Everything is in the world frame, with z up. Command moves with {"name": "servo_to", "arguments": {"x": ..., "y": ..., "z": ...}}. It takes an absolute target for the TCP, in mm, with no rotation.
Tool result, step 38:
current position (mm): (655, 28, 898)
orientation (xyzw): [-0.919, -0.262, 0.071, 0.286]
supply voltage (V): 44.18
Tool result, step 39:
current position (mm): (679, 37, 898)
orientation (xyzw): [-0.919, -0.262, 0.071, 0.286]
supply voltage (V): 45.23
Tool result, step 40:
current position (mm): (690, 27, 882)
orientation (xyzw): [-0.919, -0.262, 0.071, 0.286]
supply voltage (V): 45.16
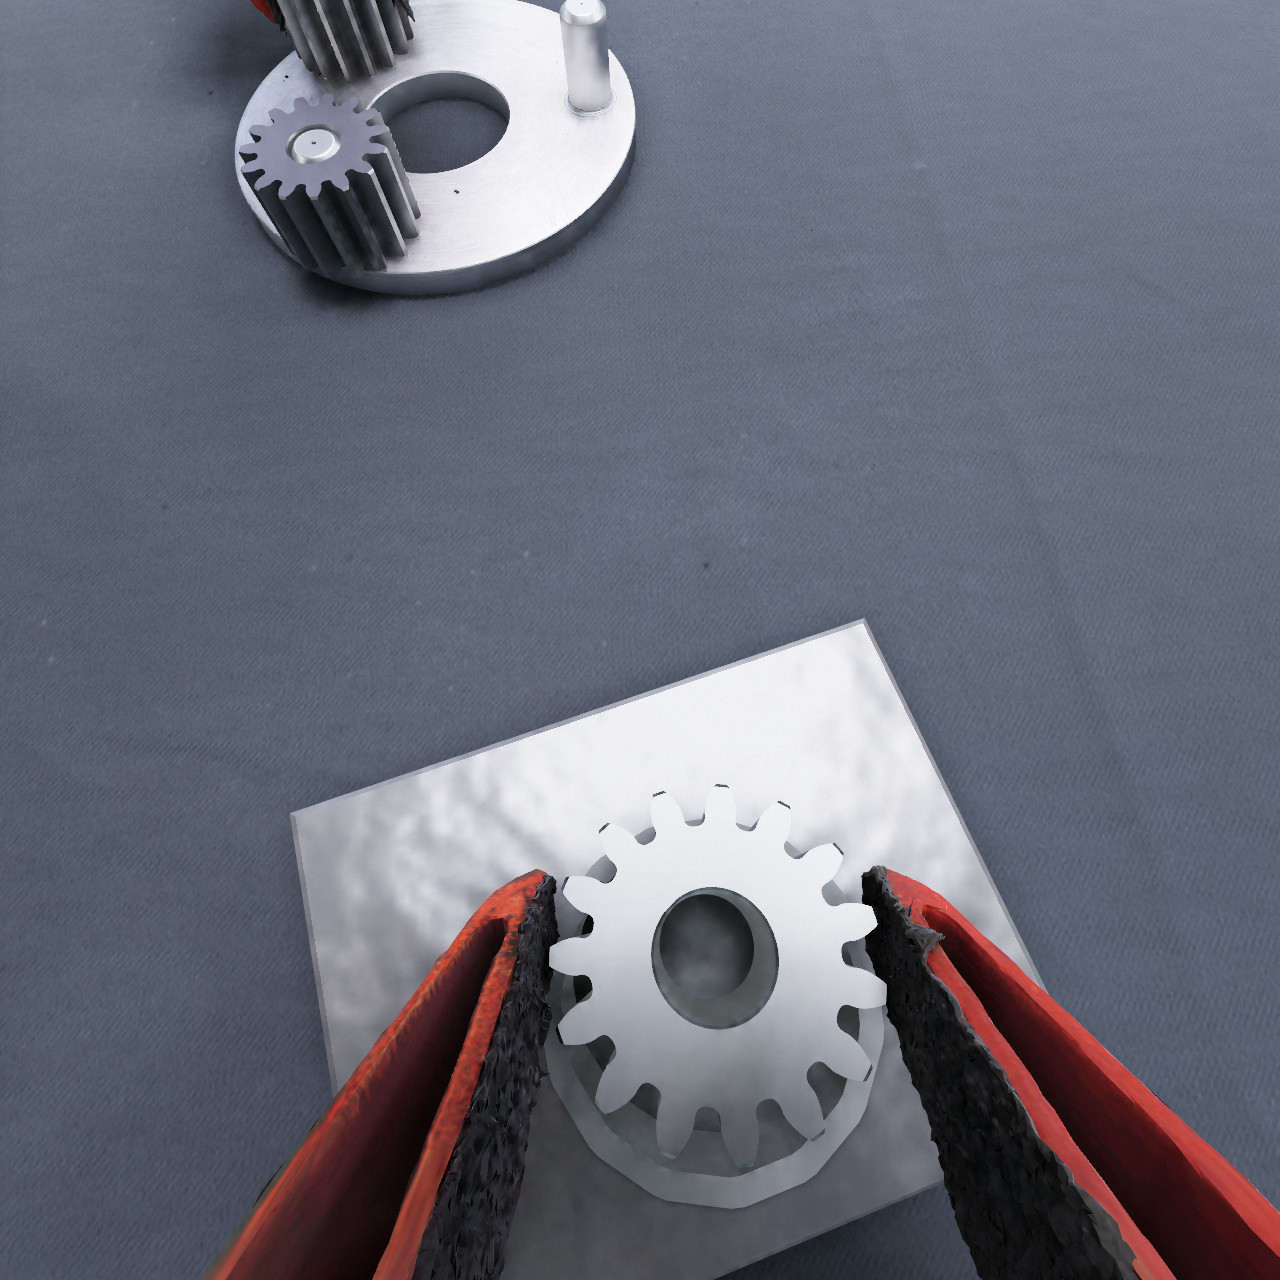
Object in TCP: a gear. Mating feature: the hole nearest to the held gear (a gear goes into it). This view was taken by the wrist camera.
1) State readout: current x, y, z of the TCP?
(690, 27, 882)
